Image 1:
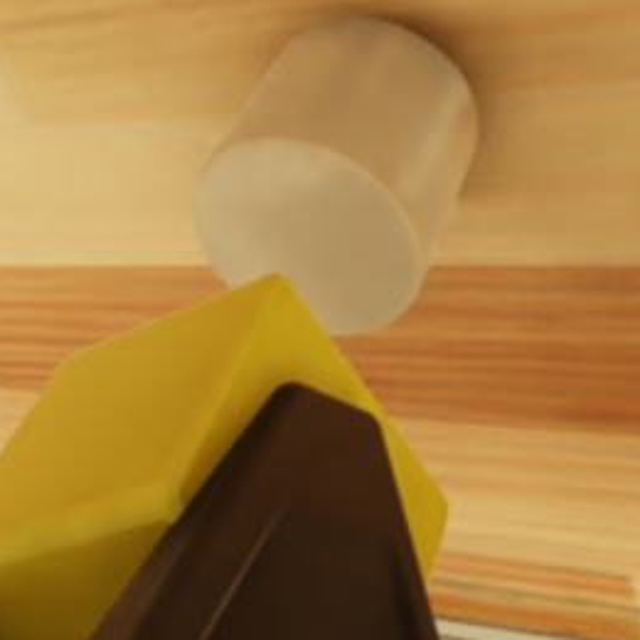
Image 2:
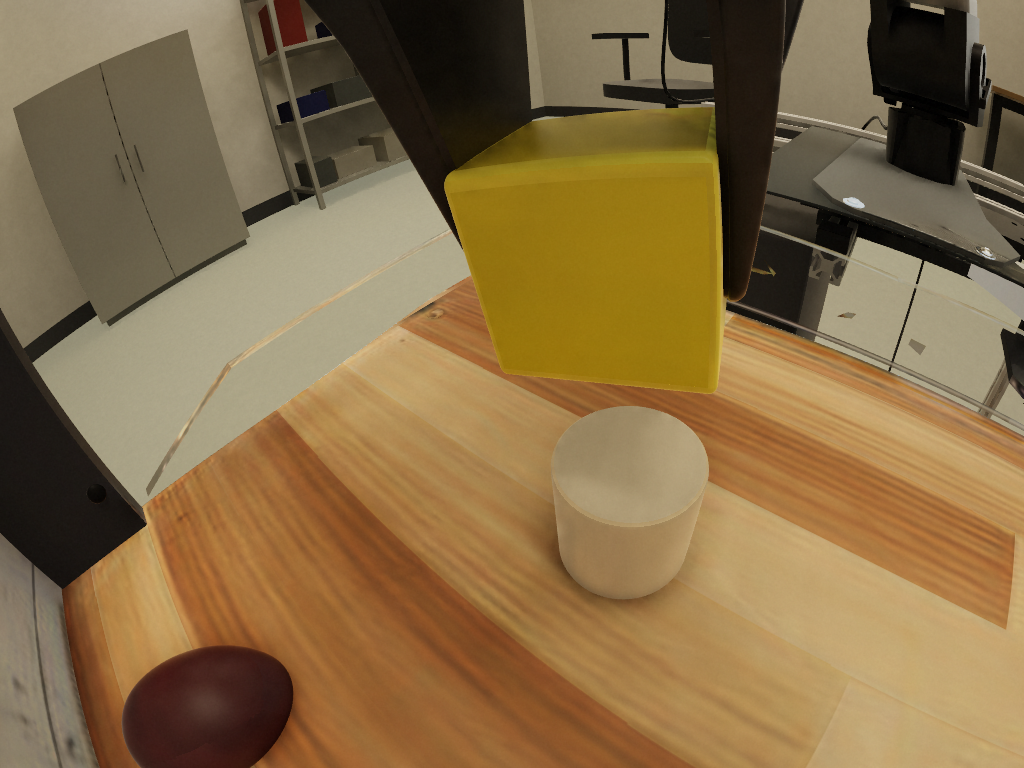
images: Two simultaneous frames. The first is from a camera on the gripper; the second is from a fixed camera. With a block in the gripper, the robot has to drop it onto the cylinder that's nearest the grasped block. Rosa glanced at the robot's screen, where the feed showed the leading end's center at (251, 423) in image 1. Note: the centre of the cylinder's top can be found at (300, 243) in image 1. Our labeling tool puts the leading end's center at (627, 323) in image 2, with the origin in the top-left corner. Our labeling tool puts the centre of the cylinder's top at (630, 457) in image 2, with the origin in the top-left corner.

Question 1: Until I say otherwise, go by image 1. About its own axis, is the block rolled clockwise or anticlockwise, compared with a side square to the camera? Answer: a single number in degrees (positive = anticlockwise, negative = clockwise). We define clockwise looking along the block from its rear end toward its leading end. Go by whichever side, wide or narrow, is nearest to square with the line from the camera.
-35
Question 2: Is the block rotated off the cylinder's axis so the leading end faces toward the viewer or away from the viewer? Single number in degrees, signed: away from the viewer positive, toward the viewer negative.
6
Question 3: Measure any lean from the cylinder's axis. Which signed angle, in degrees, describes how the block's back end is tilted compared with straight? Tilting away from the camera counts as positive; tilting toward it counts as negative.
-6°
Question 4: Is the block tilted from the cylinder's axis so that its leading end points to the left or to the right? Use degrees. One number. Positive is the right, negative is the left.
-1
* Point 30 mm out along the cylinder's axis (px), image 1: (199, 433)
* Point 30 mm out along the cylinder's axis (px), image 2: (637, 312)
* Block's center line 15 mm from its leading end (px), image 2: (615, 231)
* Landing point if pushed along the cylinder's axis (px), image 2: (623, 442)
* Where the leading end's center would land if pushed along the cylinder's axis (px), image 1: (331, 260)
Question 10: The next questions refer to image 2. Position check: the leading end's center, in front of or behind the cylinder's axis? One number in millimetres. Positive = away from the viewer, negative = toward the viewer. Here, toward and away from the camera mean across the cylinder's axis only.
3.7
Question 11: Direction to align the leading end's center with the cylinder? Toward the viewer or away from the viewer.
Toward
